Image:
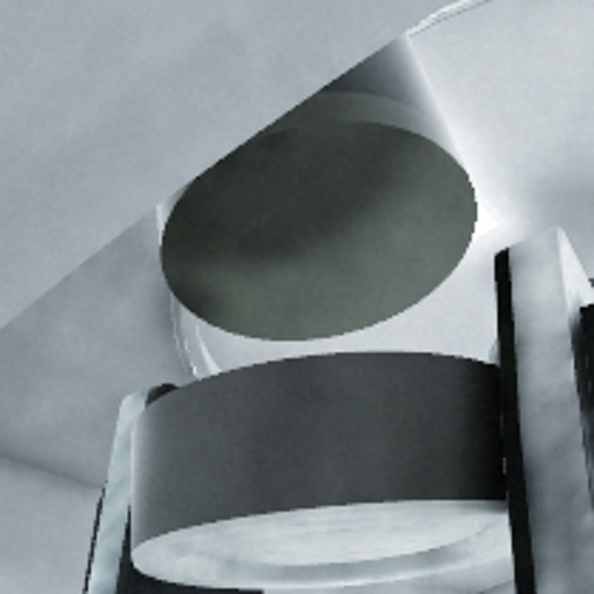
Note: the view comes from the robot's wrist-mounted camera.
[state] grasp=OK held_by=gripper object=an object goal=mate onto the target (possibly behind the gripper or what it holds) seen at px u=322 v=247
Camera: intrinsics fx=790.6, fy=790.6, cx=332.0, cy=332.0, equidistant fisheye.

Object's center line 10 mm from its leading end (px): (344, 530)
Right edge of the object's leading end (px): (534, 410)
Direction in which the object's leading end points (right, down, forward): [-0.08, -0.90, 0.43]
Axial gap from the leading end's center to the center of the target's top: 28.1 mm
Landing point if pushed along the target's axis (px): (292, 229)
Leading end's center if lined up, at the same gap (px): (370, 445)

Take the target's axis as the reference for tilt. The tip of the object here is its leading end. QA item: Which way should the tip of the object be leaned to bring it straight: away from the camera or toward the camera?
The tip should be leaned 9° away from the camera.

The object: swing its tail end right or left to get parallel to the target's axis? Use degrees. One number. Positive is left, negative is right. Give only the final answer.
-7

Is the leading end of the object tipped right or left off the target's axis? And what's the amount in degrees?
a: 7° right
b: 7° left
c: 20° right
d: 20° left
a

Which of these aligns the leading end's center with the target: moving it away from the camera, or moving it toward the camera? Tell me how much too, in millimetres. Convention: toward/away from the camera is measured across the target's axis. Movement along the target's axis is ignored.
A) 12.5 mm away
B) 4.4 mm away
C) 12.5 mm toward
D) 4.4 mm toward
B

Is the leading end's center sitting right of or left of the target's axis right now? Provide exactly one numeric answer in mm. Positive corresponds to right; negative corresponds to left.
-3.2
